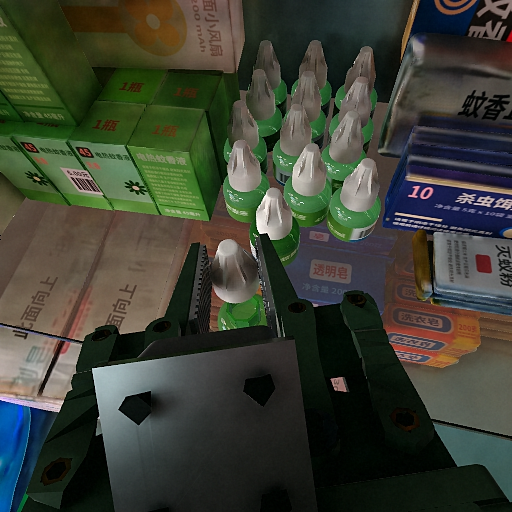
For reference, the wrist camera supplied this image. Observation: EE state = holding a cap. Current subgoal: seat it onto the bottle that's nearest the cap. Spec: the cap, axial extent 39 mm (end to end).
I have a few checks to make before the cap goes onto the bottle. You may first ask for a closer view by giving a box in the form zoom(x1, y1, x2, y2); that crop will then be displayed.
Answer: zoom(170, 250, 290, 370)
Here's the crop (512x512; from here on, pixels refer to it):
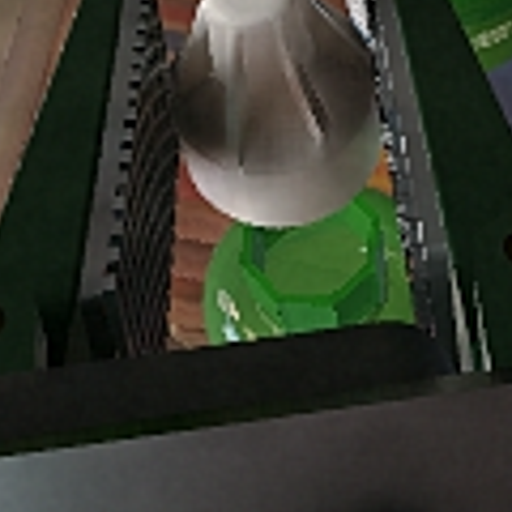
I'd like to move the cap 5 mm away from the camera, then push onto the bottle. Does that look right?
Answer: Not yet. That move goes the wrong way. Shift the cap 5 mm toward the camera. Then push it straight on.
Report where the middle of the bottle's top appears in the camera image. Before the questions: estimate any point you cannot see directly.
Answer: (309, 238)
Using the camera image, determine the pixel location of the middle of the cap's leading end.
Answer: (283, 132)
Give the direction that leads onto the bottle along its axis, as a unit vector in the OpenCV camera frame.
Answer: [0.06, 0.48, 0.88]
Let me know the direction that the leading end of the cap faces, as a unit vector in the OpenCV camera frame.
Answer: [0.05, 0.47, 0.88]
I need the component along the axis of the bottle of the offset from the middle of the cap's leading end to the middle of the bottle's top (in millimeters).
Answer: 27
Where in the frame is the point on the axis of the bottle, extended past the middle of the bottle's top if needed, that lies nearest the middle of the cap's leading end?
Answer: (290, 166)
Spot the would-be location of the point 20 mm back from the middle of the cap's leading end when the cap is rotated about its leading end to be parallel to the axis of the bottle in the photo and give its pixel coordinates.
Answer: (265, 64)
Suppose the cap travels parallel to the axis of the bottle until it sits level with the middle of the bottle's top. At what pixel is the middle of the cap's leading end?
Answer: (303, 207)
